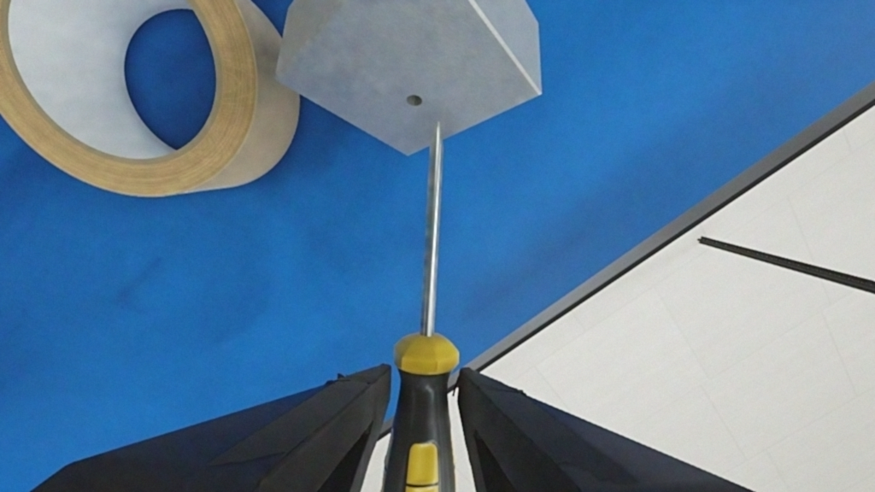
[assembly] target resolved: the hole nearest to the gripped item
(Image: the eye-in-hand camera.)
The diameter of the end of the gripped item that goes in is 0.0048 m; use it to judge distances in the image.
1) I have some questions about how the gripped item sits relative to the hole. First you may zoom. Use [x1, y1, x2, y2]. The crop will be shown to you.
[360, 60, 500, 200]
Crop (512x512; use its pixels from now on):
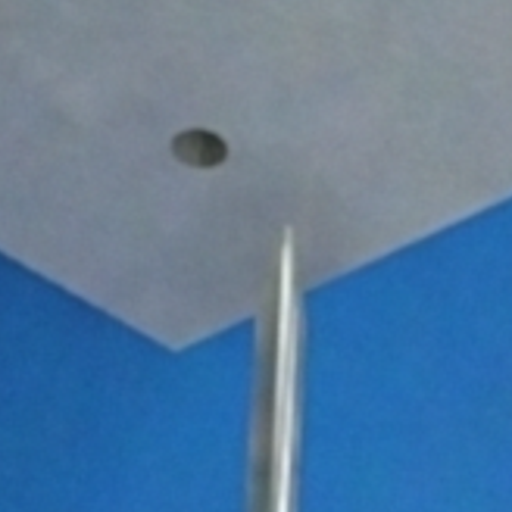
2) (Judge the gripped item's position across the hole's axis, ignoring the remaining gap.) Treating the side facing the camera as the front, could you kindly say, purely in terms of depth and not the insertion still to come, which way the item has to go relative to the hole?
Toward the front
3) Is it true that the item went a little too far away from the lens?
Yes
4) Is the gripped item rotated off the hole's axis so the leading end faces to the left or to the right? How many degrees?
0°
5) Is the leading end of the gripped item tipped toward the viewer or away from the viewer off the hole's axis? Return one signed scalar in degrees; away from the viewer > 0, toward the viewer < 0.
-12
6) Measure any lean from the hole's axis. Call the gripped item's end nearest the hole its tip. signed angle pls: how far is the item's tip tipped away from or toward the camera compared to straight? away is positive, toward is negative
-12°
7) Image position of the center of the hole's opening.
(199, 149)
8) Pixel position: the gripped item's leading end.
(285, 229)
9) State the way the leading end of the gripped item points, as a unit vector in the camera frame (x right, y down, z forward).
[0.06, -1.00, 0.03]
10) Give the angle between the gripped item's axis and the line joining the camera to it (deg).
66°
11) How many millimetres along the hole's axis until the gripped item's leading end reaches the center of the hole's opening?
7 mm
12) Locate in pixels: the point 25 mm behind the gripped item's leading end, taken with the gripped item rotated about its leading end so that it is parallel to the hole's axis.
(275, 466)
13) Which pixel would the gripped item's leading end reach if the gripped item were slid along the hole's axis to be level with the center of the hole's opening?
(288, 169)
